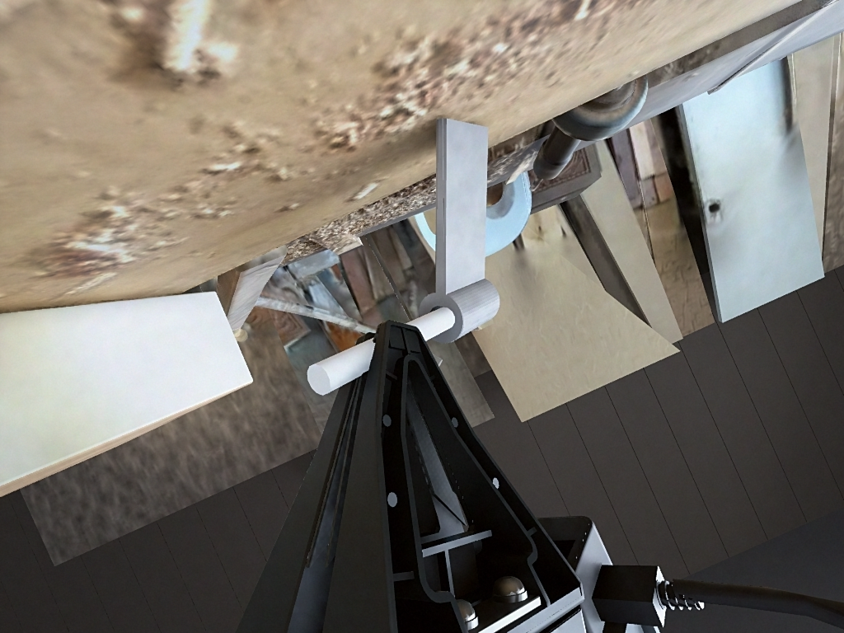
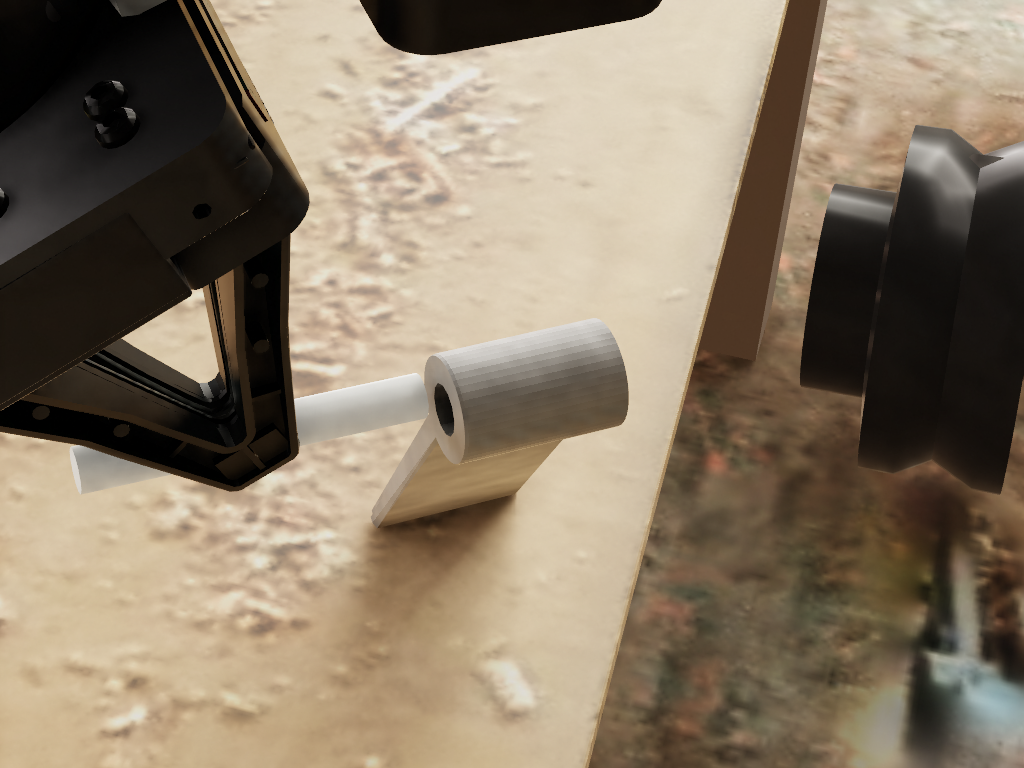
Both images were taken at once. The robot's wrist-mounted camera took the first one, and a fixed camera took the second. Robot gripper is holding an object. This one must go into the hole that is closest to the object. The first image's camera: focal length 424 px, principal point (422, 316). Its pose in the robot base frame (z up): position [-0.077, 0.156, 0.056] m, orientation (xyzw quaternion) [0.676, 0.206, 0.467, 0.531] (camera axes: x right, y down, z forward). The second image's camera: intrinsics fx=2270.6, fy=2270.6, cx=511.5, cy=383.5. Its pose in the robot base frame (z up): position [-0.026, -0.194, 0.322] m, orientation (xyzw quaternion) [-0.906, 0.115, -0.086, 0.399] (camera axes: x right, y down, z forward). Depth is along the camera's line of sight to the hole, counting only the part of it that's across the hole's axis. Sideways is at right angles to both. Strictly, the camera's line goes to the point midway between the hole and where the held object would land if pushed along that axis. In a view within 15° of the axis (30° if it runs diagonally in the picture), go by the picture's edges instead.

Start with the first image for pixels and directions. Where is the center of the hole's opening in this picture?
(440, 318)
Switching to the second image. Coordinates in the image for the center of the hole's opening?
(444, 409)
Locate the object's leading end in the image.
(420, 395)
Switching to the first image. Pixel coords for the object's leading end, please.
(445, 318)
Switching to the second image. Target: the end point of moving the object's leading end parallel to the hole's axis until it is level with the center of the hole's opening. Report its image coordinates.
(435, 392)
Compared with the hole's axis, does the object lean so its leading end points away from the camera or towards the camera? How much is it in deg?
1 degree towards
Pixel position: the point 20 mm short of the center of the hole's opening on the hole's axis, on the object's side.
(333, 435)
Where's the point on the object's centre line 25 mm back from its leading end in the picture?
(281, 426)
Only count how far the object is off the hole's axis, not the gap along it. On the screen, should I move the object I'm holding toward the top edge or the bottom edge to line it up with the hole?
bottom
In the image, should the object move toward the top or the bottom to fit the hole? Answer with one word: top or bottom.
bottom
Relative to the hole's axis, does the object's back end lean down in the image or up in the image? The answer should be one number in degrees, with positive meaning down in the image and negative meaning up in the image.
-1
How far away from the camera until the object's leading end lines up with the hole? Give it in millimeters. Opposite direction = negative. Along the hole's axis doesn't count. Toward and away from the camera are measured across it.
-2.5
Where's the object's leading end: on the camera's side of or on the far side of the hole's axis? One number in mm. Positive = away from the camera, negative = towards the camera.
2.5
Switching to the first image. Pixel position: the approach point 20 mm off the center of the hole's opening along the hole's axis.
(407, 334)
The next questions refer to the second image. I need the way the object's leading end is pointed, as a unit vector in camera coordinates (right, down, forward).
[0.93, -0.20, 0.31]
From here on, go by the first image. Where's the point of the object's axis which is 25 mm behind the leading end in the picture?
(403, 338)
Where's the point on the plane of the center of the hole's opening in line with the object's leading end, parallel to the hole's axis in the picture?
(449, 316)
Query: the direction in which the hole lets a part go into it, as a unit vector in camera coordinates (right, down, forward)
[0.57, -0.26, 0.78]
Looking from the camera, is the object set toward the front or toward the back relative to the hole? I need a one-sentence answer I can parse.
It is set toward the front.
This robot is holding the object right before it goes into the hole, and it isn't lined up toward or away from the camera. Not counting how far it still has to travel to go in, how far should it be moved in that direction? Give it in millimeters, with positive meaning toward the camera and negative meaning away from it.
-4.1 mm
